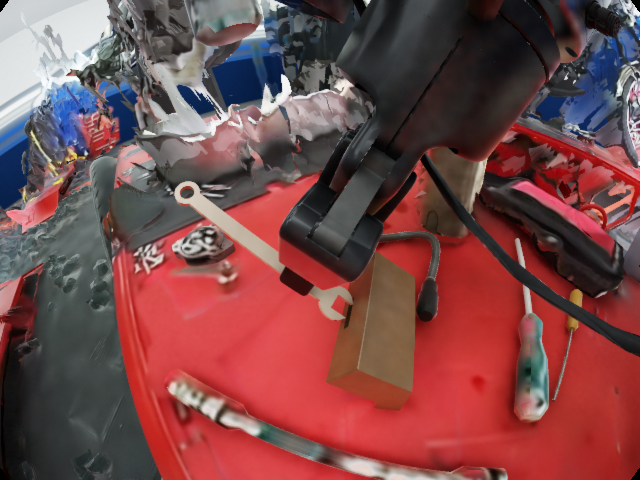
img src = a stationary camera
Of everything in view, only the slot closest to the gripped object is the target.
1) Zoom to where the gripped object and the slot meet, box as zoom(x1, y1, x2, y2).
zoom(230, 250, 370, 390)
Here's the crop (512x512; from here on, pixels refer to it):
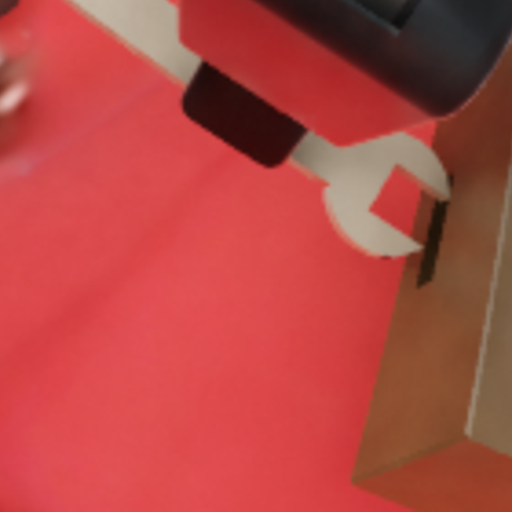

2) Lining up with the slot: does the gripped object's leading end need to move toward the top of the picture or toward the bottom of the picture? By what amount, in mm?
1 mm down

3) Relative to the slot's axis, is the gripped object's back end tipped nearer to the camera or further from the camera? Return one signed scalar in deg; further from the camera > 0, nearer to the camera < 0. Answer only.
7

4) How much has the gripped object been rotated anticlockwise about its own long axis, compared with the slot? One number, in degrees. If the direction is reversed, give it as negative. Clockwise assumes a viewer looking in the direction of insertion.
-21

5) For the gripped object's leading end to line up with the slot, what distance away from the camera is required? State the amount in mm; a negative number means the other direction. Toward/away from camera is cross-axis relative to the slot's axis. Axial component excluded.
0

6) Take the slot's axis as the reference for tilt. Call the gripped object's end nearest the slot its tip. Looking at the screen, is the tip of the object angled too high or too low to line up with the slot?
Too low

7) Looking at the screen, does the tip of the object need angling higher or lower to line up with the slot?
Higher

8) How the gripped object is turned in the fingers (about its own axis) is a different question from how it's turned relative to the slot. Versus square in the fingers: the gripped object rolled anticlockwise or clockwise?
clockwise

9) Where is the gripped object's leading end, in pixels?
[432, 224]

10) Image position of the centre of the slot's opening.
[435, 229]

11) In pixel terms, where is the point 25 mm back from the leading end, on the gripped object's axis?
[325, 151]

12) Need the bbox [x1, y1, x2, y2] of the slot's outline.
[415, 171, 454, 290]

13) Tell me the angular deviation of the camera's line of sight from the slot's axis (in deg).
67

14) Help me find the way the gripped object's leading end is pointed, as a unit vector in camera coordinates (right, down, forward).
[0.81, 0.58, 0.03]

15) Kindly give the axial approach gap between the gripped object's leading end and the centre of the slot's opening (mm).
1

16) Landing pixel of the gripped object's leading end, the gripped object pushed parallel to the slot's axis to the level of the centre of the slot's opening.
[437, 226]
